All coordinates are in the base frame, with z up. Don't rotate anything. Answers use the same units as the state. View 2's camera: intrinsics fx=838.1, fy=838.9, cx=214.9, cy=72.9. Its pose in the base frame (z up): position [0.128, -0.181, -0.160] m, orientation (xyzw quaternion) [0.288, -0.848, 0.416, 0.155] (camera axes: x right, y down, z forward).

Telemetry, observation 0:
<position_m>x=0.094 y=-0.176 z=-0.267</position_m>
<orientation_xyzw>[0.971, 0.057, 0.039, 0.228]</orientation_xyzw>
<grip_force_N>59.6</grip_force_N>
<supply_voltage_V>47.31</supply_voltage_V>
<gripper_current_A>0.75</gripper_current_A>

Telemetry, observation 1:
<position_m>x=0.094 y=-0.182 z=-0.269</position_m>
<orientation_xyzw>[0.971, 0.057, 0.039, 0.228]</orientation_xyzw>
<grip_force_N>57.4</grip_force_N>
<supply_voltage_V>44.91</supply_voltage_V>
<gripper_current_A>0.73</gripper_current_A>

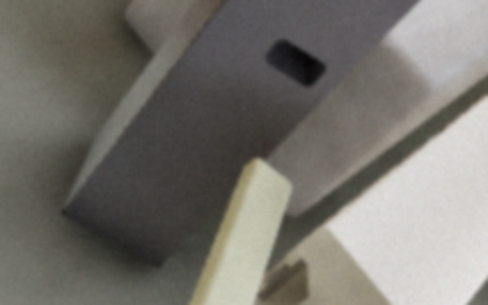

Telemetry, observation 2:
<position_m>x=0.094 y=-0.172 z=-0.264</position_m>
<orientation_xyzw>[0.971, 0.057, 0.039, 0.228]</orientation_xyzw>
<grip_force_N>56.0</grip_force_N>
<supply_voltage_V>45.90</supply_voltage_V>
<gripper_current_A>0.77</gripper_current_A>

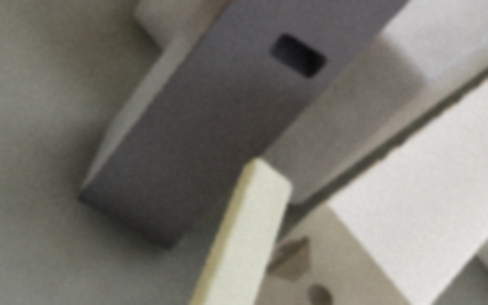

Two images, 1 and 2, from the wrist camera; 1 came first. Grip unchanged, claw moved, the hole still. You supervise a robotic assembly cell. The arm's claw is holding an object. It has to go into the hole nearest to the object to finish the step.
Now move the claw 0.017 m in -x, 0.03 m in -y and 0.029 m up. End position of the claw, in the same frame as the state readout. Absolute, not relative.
x=0.077 y=-0.202 z=-0.235

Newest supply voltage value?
45.90 V

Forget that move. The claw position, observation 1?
x=0.094 y=-0.182 z=-0.269

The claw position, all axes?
x=0.094 y=-0.172 z=-0.264
